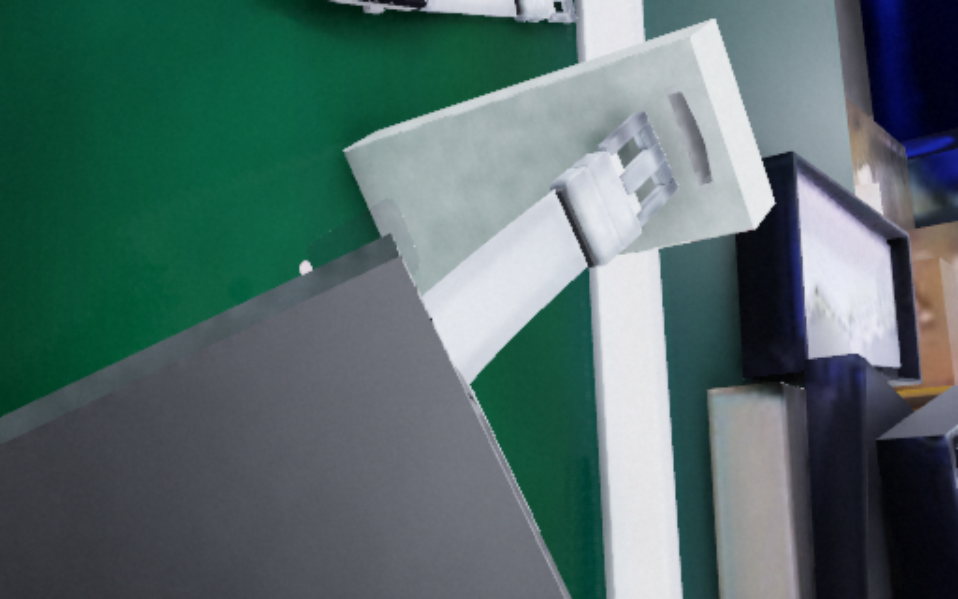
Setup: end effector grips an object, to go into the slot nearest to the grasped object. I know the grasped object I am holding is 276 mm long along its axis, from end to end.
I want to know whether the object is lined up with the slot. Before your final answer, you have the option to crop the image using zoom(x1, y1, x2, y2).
zoom(490, 110, 780, 400)
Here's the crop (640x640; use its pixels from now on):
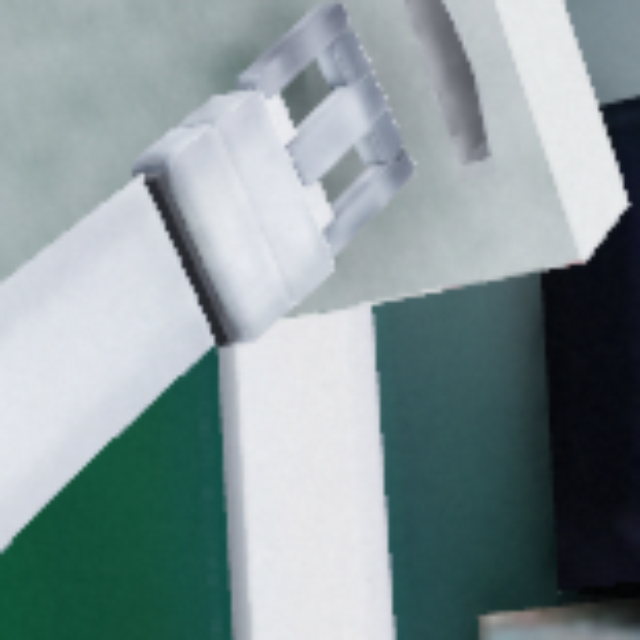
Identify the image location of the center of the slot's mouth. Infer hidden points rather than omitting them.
(447, 61)
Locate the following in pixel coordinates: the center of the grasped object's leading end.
(376, 86)
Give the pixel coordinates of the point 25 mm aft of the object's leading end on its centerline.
(244, 199)
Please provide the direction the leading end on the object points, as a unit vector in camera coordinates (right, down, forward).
[0.61, -0.52, 0.60]
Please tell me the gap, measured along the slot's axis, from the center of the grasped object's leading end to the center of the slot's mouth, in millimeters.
4.6
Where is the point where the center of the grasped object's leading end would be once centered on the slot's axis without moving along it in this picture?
(431, 76)
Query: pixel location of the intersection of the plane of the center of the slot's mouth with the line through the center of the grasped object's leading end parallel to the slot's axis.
(392, 71)
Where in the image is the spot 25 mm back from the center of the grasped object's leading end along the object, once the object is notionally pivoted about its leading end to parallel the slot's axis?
(282, 174)
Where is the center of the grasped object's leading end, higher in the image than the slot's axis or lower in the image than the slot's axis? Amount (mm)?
2.2 mm lower
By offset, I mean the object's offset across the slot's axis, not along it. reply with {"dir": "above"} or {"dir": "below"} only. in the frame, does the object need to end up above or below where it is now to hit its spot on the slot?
{"dir": "above"}
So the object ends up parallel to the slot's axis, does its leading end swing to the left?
Yes
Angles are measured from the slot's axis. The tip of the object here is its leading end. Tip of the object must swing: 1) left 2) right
1
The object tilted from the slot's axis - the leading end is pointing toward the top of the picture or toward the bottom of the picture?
Up
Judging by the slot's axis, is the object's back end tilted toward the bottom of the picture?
Yes
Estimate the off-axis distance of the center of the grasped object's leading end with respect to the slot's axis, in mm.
6.0
